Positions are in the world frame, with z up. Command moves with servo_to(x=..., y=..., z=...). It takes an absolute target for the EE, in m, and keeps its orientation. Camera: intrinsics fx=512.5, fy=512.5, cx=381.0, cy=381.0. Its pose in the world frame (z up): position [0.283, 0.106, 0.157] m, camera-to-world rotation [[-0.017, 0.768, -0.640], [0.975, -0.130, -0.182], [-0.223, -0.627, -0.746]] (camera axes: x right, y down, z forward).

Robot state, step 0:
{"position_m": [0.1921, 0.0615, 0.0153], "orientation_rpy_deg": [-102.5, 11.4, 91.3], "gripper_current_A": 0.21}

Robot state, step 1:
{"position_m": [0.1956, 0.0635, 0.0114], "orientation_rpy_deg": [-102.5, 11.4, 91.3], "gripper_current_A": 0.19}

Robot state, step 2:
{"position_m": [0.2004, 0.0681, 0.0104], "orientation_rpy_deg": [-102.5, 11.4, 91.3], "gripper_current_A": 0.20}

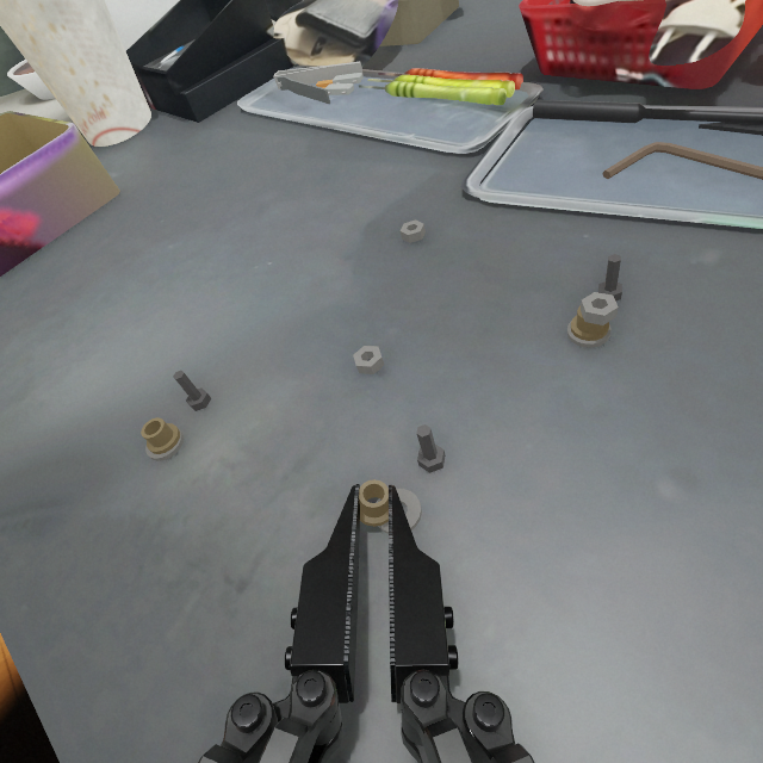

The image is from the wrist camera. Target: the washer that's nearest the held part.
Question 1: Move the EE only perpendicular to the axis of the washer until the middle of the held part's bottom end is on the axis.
servo_to(x=0.2013, y=0.0752, z=0.0104)

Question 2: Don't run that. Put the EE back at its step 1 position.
servo_to(x=0.1956, y=0.0635, z=0.0114)

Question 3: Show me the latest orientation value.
[-102.5, 11.4, 91.3]
